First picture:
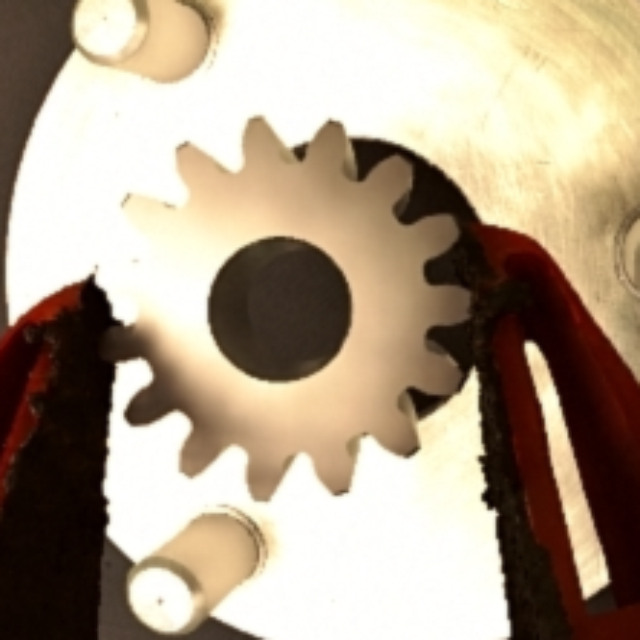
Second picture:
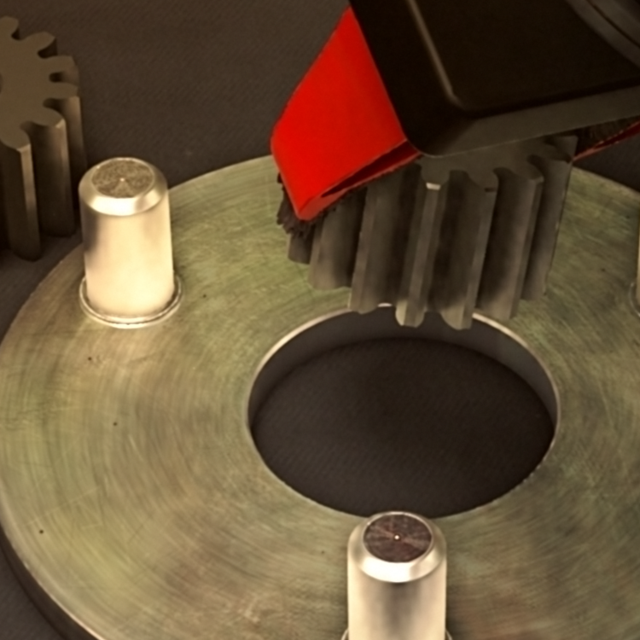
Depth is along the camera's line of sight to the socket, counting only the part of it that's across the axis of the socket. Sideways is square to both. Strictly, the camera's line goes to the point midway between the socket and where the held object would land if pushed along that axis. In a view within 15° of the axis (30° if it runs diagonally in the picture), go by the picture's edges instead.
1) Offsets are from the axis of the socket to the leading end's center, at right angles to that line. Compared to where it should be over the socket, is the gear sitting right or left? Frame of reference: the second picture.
right

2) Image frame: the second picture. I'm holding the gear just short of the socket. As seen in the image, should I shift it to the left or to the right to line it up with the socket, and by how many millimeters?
To the left, 2.1 mm

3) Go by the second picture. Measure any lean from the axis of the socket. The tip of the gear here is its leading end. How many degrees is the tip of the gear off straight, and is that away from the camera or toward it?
10°, toward the camera

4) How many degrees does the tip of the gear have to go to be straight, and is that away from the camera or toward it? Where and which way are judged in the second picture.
10°, away from the camera

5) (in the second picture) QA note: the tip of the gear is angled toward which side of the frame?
Left

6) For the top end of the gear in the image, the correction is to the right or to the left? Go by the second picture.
left

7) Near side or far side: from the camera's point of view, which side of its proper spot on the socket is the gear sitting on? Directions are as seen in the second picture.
Far side

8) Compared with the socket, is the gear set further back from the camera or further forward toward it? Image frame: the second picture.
Further back

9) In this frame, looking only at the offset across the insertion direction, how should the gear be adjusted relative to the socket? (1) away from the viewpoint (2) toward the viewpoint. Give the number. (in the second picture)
2
